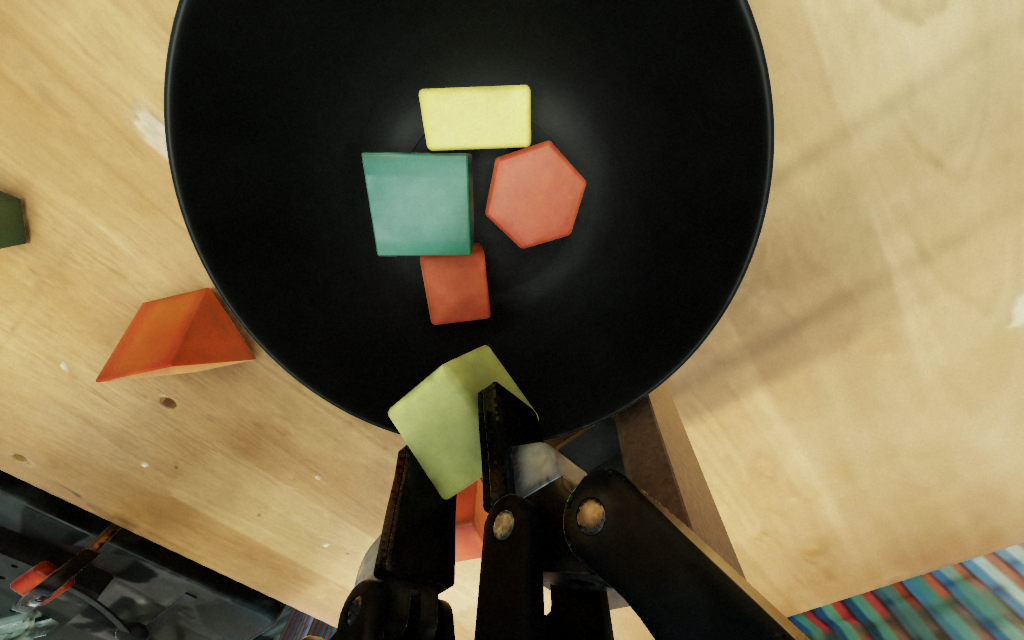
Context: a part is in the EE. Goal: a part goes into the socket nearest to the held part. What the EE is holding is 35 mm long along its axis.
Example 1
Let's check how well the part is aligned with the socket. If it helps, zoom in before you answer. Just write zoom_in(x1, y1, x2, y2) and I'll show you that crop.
zoom_in(320, 250, 710, 640)
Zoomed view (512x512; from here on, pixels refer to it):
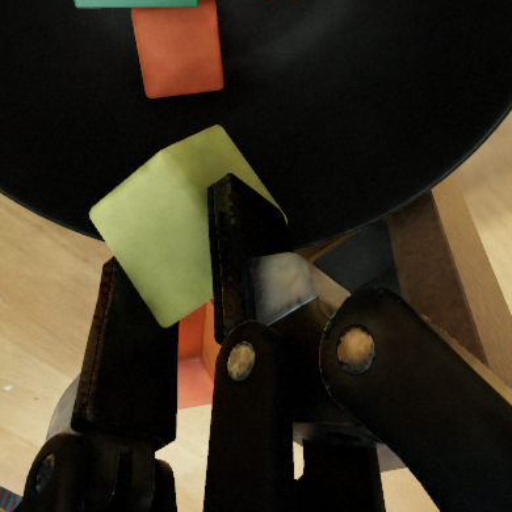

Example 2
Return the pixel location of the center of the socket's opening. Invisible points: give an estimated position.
[351, 279]

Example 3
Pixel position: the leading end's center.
[231, 272]

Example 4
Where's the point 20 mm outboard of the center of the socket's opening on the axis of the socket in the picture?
[310, 242]

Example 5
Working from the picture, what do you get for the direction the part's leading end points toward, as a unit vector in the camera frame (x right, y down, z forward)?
[0.60, 0.79, -0.14]

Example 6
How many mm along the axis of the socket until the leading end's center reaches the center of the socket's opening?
35 mm

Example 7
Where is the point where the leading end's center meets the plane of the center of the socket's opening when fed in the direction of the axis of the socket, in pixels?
[315, 337]

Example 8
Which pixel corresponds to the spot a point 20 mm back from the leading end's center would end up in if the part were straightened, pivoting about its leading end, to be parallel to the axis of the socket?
[176, 229]

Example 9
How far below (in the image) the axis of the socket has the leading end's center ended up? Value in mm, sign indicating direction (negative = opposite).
19

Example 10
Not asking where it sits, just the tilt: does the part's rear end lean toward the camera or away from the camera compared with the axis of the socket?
Away

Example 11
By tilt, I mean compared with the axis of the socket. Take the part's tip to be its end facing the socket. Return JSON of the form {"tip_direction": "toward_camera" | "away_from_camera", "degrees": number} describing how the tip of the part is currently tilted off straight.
{"tip_direction": "toward_camera", "degrees": 24.7}

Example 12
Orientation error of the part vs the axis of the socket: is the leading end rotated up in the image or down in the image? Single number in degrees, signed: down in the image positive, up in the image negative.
14.7

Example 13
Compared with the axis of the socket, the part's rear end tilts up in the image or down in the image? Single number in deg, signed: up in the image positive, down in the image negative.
14.7
